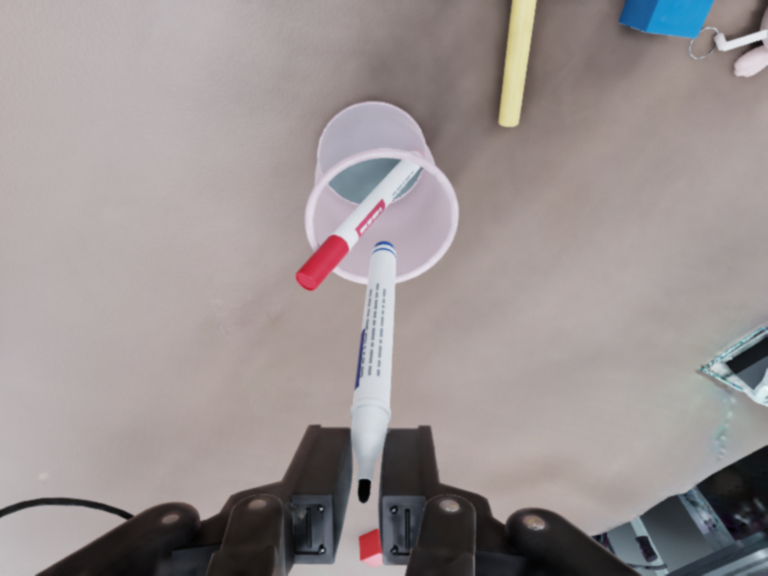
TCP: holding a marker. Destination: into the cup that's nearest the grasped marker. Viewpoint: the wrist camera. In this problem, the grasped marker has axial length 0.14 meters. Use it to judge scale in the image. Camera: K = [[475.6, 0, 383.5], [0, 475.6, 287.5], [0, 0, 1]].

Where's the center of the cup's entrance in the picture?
[383, 225]
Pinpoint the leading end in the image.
[384, 249]
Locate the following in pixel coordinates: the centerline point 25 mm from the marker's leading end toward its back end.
[381, 277]
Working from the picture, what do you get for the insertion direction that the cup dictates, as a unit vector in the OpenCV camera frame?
[-0.10, -0.61, 0.78]
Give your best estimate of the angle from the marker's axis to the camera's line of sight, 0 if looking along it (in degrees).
35
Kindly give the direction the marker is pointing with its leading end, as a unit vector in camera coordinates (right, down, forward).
[0.05, -0.63, 0.77]
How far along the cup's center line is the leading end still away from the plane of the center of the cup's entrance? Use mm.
22 mm
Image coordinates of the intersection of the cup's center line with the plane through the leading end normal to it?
[387, 245]
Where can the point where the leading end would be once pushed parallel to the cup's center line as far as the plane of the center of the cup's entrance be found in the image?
[380, 228]
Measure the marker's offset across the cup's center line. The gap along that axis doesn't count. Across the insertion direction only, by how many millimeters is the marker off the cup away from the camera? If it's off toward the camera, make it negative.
+2 mm
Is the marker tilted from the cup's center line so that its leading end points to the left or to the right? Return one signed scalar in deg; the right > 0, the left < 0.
8
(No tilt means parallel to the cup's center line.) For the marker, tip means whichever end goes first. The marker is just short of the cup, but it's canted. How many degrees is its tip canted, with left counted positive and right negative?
-8°
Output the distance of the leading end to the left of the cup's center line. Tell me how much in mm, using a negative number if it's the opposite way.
2
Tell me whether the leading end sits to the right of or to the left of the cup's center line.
left
